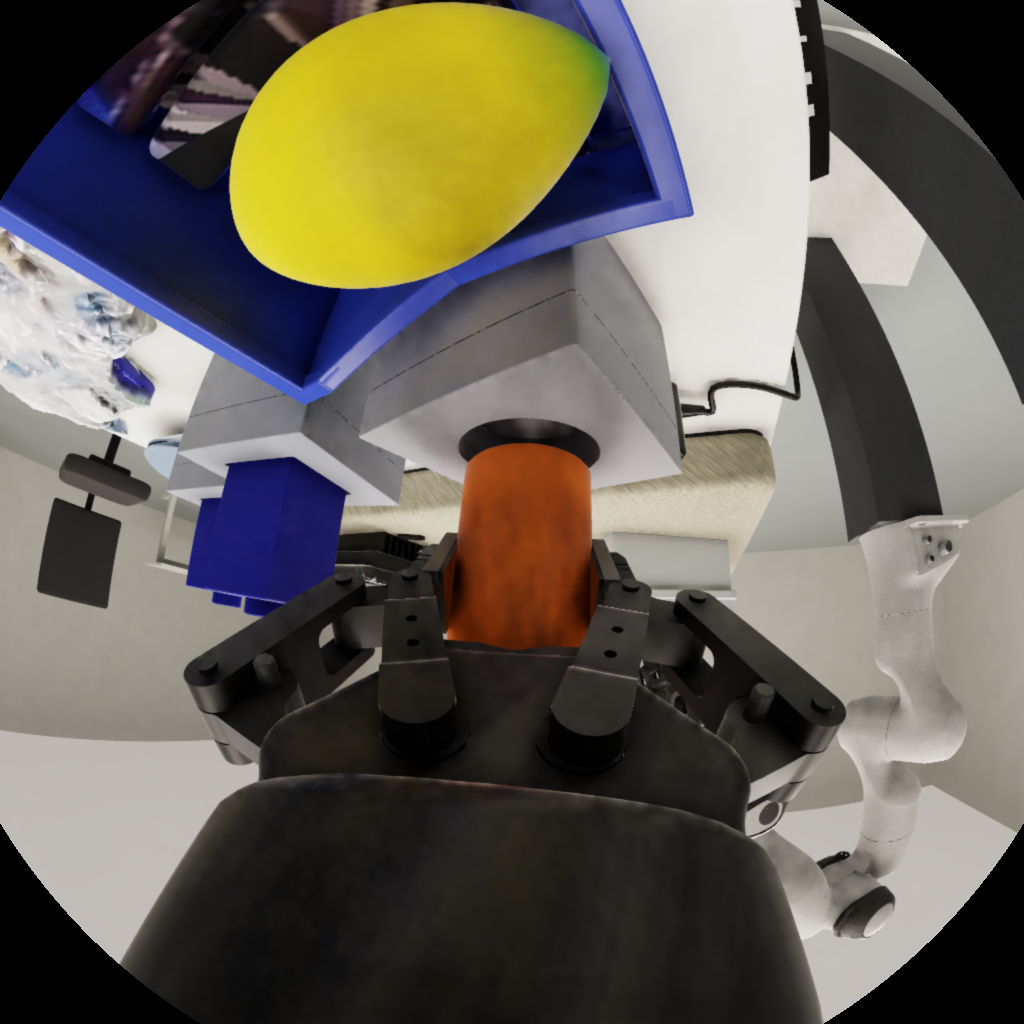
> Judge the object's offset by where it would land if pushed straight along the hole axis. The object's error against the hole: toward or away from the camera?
Away

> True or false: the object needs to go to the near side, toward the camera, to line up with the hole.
True

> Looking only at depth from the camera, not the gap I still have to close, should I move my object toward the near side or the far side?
Toward the near side.

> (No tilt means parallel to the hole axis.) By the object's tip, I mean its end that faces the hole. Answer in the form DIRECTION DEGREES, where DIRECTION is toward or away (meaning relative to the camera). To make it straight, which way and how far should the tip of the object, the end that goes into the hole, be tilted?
toward 6

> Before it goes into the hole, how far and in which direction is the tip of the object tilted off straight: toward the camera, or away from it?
6° away from the camera
